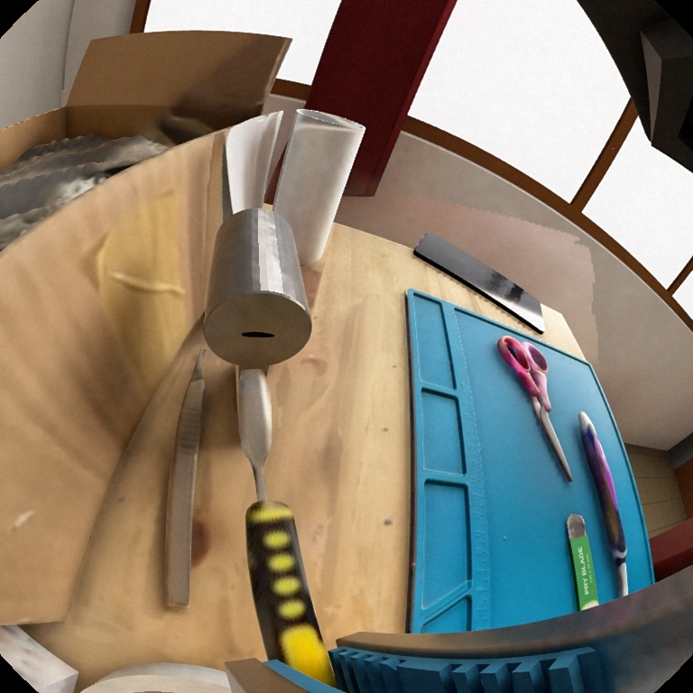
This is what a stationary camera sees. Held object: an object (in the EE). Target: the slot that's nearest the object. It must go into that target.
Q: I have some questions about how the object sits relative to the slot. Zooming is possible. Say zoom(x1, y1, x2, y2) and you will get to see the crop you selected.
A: zoom(180, 300, 370, 490)
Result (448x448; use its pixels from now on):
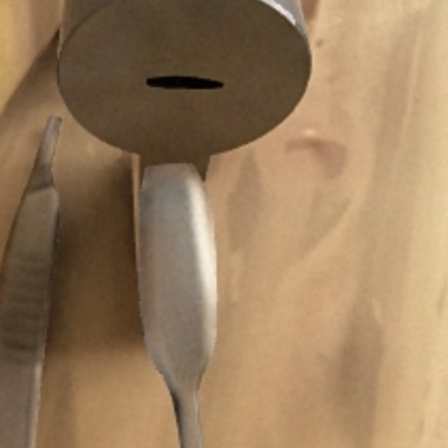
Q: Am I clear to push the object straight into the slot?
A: No. Tilt the object's tail end 3° away from the camera, pivoting on its leading end. Shift the object 2.2 mm right and 4.6 mm toward the camera. Then guide it straight in.
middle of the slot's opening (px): [185, 82]
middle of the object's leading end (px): [170, 164]
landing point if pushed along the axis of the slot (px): [167, 109]
